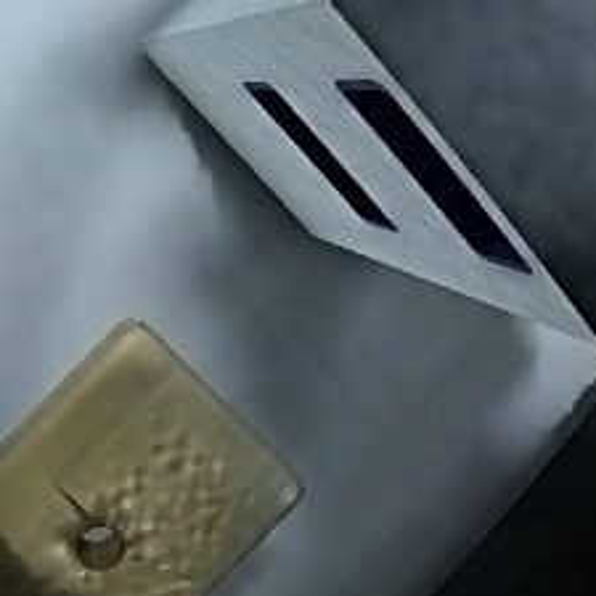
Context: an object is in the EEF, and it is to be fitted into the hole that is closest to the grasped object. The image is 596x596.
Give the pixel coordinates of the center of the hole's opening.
(435, 177)
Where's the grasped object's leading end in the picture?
(221, 397)
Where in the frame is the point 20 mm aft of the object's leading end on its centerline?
(82, 533)
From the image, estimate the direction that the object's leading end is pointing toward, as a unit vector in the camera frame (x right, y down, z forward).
[0.71, -0.70, 0.09]
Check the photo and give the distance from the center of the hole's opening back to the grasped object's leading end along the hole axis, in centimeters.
3.34 cm
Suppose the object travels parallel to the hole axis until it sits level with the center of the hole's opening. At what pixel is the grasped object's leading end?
(442, 166)
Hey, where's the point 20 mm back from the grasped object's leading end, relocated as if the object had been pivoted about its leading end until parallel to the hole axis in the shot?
(82, 532)
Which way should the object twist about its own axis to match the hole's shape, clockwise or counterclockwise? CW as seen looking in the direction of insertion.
clockwise
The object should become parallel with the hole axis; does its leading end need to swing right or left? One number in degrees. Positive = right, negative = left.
0.3
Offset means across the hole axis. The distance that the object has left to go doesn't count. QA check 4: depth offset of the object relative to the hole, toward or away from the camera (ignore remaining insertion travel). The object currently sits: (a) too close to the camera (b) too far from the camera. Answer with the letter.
a
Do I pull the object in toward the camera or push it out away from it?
Push it out away from the camera, 4.9 mm.
